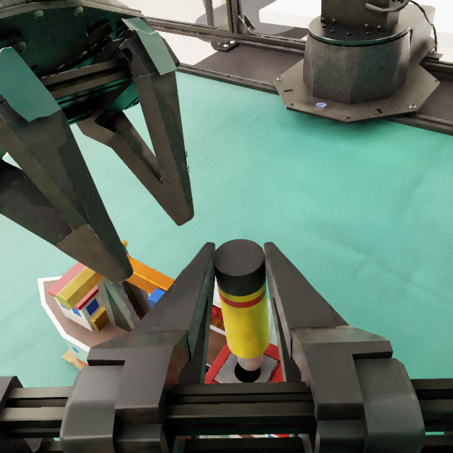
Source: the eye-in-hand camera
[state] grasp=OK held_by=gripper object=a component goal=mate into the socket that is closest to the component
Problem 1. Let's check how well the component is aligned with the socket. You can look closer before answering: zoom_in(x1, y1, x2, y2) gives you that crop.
zoom_in(200, 290, 320, 410)
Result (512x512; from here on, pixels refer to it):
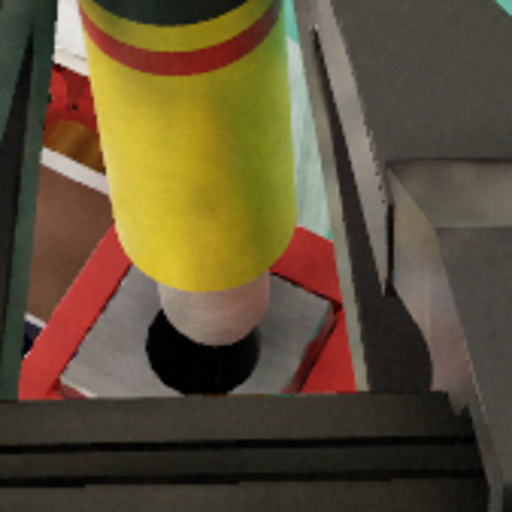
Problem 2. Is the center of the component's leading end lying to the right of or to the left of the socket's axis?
right
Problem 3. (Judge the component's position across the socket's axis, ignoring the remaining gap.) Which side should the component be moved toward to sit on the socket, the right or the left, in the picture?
left
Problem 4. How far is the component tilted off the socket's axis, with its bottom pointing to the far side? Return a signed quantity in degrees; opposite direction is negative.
-1
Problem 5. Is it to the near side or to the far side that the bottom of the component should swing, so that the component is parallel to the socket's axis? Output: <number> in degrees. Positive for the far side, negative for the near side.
1
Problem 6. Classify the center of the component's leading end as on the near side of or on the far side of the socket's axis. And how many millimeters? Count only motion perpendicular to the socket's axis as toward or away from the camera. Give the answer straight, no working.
far side, 4.0 mm
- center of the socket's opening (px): [203, 343]
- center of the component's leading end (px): [216, 304]
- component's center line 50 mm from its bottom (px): [188, 63]
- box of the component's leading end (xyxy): [167, 261, 266, 350]
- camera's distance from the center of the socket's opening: 24.7 cm
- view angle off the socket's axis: 29 degrees
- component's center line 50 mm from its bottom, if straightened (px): [186, 68]
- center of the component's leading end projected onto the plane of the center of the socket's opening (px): [217, 312]
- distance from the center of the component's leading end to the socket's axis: 4.6 mm
